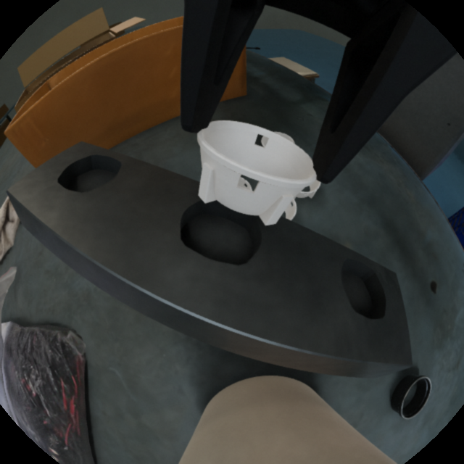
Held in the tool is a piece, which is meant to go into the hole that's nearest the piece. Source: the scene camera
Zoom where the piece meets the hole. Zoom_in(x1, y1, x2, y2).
zoom_in(130, 140, 340, 350)
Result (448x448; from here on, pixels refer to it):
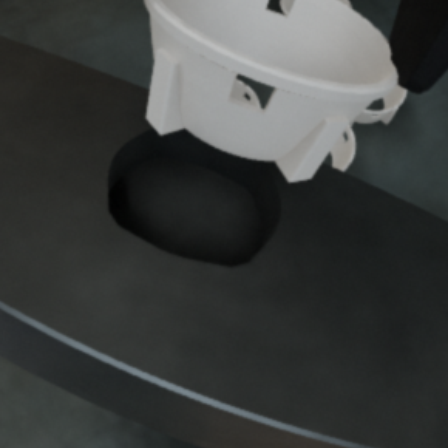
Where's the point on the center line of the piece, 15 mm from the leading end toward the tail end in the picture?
[275, 23]
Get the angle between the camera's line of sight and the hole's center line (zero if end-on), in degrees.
46°
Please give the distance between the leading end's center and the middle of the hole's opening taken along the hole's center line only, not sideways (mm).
21.5 mm
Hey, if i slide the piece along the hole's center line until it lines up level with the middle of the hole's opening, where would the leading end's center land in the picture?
[209, 190]
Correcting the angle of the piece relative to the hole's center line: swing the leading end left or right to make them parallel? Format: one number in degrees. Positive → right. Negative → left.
0
